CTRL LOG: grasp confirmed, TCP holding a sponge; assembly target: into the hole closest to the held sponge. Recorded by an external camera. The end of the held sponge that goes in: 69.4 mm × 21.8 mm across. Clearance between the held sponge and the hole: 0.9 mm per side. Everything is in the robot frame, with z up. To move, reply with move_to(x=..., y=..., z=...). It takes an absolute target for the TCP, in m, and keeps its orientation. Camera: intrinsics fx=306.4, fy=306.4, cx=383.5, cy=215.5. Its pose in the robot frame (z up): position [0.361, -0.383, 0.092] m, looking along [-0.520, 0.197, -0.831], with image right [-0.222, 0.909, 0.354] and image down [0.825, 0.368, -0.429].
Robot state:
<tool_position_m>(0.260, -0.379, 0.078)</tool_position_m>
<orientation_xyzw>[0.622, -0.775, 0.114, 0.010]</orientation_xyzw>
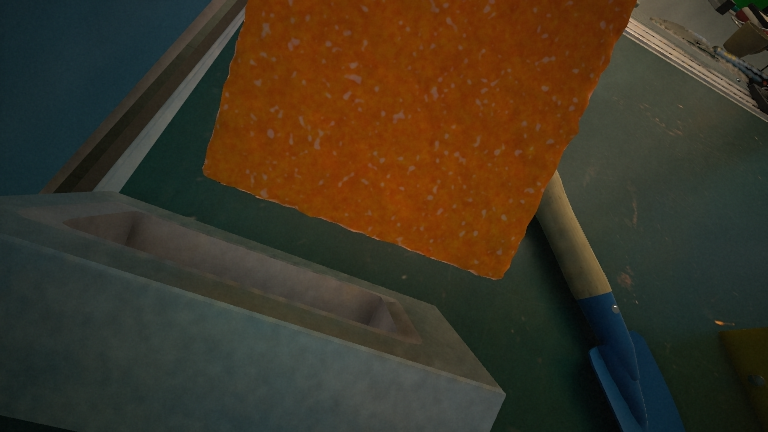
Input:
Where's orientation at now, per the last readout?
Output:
[0.622, -0.775, 0.114, 0.010]

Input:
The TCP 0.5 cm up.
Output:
move_to(x=0.260, y=-0.379, z=0.083)
